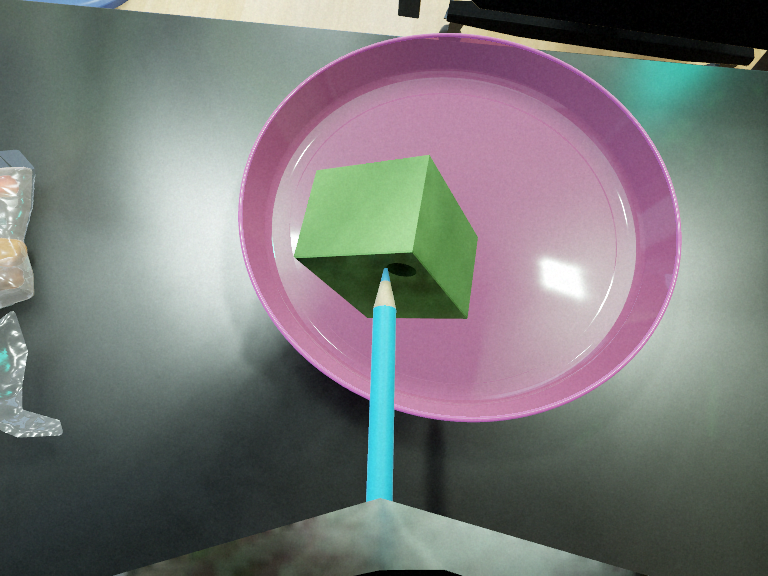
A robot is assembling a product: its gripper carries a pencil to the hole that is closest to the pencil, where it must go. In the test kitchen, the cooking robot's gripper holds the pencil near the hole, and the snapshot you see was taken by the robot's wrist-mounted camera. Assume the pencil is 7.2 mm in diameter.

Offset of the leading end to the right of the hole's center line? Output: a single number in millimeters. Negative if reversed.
-5.1
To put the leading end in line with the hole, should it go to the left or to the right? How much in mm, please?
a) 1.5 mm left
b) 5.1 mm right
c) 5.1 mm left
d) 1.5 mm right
b
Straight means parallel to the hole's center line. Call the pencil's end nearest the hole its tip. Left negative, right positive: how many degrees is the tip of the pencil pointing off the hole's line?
-8.6°
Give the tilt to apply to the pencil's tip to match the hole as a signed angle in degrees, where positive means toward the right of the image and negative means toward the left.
+8.6°
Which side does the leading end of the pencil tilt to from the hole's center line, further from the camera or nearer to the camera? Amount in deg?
further, 1.4°
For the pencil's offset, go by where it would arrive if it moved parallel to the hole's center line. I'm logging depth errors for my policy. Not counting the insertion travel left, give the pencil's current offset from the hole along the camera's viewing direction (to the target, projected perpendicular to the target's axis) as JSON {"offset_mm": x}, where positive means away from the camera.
{"offset_mm": -4.1}
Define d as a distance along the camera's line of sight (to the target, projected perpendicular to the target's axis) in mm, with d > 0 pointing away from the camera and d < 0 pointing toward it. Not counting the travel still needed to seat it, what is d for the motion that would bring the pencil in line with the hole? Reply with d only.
4.1
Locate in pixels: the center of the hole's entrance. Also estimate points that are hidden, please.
(401, 270)
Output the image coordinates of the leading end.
(385, 267)
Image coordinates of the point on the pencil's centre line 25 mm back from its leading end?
(383, 341)
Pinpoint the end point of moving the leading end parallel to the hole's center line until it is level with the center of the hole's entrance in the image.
(387, 262)
